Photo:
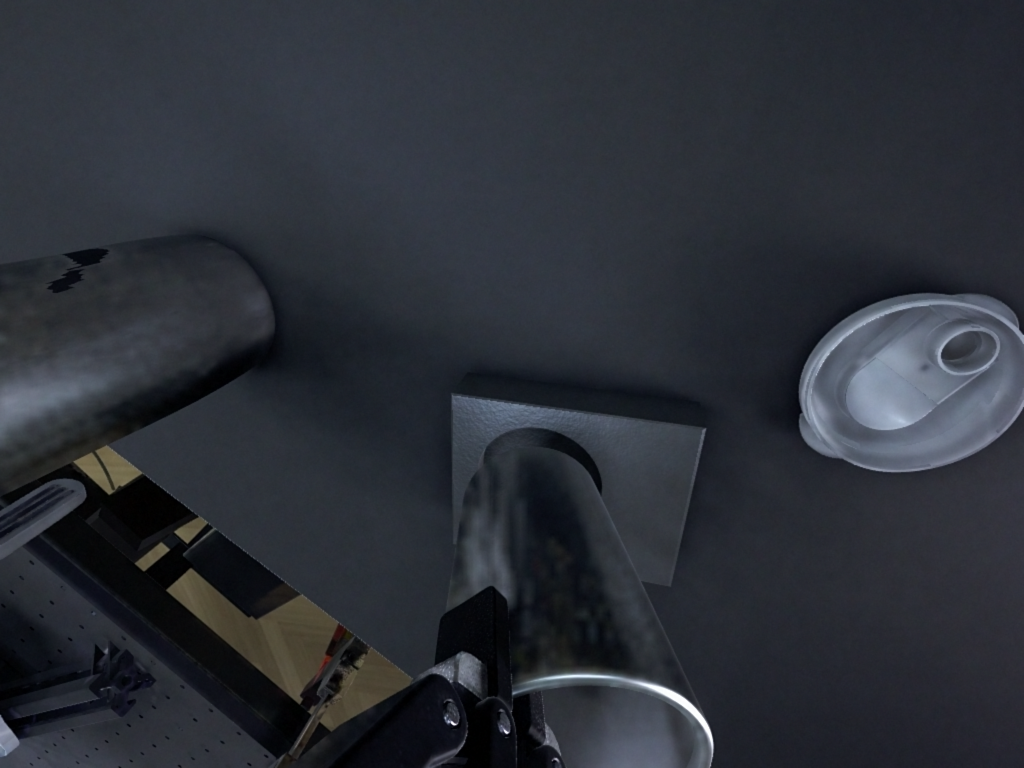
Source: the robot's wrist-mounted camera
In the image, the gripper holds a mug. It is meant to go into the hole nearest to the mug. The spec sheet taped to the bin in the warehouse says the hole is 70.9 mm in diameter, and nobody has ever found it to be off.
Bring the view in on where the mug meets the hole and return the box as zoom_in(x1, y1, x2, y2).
zoom_in(210, 188, 790, 768)
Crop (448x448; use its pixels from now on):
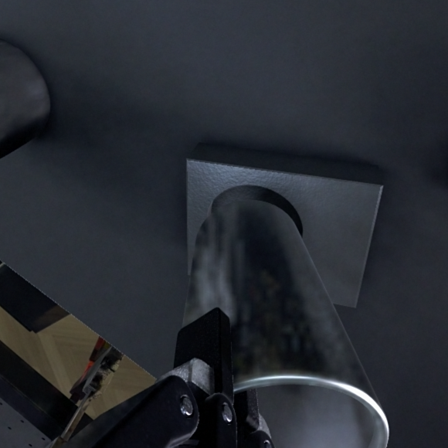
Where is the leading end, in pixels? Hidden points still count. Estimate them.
[247, 242]
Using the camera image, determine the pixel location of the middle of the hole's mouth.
[253, 228]
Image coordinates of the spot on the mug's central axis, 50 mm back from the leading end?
[255, 299]
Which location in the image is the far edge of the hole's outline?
[241, 264]
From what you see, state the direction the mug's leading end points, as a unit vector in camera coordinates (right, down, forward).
[-0.06, -0.42, 0.91]
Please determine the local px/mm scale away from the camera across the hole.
1.1
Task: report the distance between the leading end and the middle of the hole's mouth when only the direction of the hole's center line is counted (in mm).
23.8 mm
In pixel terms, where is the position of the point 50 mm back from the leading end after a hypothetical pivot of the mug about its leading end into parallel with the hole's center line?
[229, 297]
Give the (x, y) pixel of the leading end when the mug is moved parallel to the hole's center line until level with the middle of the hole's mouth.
[253, 222]
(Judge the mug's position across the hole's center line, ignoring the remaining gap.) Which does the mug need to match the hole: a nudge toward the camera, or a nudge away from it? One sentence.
It needs a nudge away from the camera.
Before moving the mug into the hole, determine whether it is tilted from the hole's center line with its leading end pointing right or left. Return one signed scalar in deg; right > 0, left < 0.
-16
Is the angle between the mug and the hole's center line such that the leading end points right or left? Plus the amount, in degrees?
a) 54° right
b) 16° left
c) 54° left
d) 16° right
b
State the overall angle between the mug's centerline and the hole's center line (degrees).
17°
